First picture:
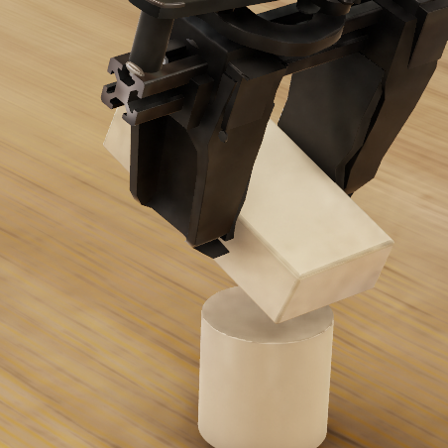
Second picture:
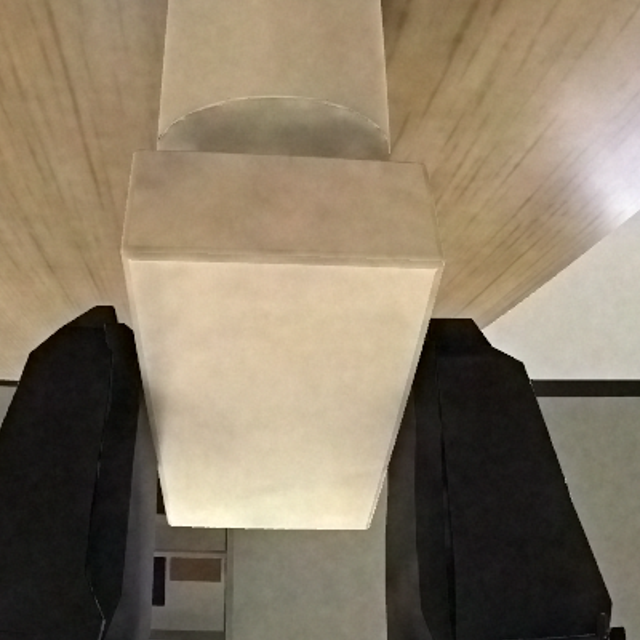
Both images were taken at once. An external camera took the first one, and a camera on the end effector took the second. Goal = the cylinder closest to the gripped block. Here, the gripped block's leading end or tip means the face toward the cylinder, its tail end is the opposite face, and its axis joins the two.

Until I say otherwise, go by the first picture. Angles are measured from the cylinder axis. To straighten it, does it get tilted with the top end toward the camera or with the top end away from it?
Top away
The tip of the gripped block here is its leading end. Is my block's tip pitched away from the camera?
Yes.
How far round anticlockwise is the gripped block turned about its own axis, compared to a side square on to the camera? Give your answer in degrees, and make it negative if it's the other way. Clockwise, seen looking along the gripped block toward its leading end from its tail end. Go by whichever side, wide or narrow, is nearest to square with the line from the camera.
-33
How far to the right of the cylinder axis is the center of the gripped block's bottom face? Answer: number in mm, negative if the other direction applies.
-7.7
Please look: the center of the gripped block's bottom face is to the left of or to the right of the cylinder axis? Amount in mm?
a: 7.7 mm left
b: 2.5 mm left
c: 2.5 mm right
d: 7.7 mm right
a
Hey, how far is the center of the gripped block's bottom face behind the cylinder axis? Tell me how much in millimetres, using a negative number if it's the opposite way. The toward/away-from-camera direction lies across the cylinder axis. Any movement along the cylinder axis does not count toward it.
6.6
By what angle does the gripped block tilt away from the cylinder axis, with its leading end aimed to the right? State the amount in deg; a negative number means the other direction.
-17
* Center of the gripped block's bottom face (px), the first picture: (236, 216)
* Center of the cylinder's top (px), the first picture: (267, 312)
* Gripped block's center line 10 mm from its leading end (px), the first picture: (251, 183)
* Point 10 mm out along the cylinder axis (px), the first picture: (269, 271)
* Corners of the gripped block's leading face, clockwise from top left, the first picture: (101, 145), (198, 113), (374, 287), (277, 328)
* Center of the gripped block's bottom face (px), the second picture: (275, 333)
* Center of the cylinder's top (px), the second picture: (273, 157)
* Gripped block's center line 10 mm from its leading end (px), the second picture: (274, 398)
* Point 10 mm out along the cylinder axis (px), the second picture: (273, 232)
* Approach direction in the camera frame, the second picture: [0.02, -0.97, 0.25]
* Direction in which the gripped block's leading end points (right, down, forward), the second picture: [0.03, -0.79, 0.62]
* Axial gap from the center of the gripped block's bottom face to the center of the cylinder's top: 20.1 mm
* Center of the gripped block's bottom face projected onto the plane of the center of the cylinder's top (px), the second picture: (275, 190)
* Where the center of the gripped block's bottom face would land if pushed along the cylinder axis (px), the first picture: (233, 298)
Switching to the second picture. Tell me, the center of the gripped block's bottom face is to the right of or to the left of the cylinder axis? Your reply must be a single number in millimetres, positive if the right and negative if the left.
0.3
